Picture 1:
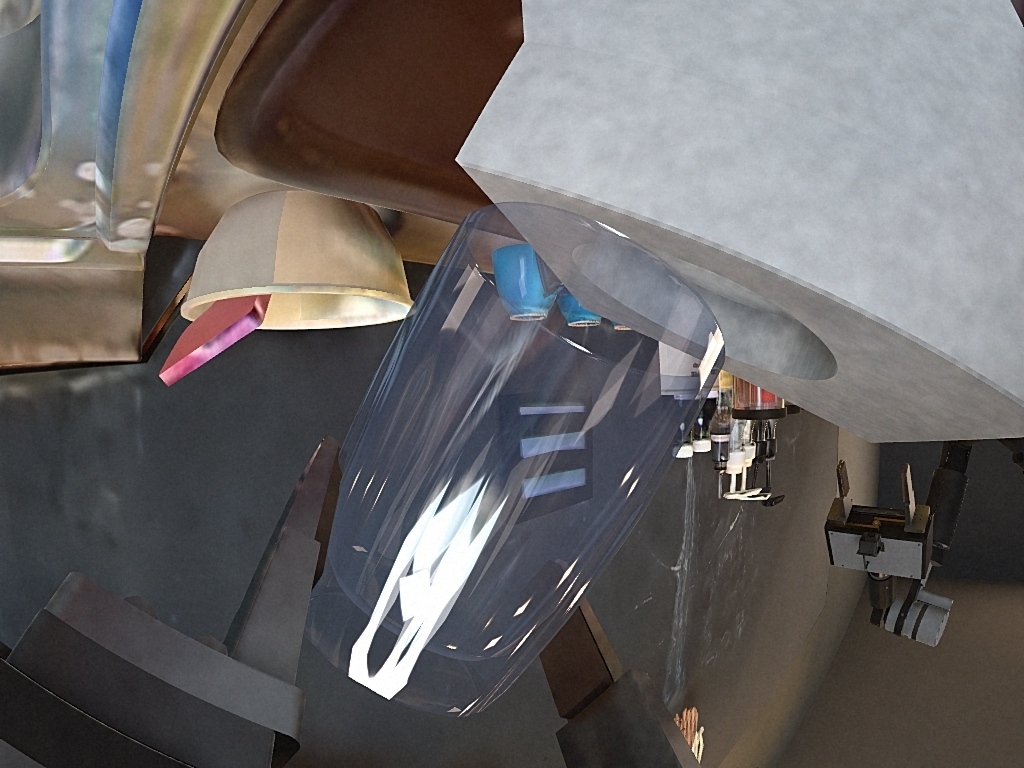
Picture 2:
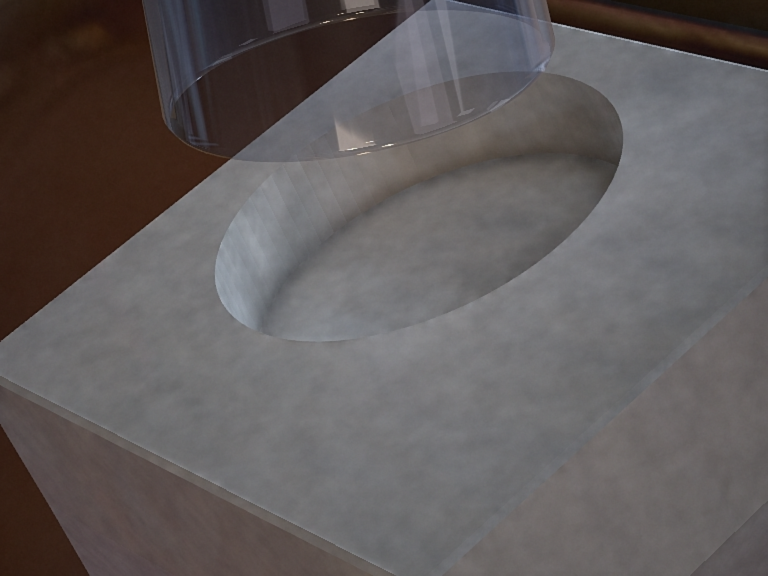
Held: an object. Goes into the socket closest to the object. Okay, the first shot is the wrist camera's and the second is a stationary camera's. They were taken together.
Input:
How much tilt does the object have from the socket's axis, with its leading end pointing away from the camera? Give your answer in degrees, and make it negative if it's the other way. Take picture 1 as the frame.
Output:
14
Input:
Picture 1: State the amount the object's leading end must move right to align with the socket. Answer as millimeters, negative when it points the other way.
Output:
30.4
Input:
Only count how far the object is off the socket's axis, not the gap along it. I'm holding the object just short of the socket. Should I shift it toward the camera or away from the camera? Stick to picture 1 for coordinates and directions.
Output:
I should shift it away from the camera.
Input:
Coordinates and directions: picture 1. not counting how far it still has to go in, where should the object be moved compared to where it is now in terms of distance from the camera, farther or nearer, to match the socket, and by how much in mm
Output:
farther, 9.4 mm
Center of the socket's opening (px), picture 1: [702, 317]
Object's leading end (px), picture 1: [588, 300]
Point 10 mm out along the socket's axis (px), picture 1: [688, 348]
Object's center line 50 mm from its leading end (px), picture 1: [495, 467]
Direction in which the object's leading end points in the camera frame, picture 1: [0.49, -0.85, 0.19]
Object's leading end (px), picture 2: [359, 81]
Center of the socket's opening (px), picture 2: [415, 199]
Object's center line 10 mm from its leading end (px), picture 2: [349, 34]
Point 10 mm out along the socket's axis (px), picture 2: [395, 157]
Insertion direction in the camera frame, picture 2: [0.37, 0.77, 0.52]
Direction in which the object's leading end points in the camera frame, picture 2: [0.18, 0.89, 0.42]
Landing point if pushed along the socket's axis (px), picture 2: [380, 127]
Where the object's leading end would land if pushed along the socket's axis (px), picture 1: [605, 263]
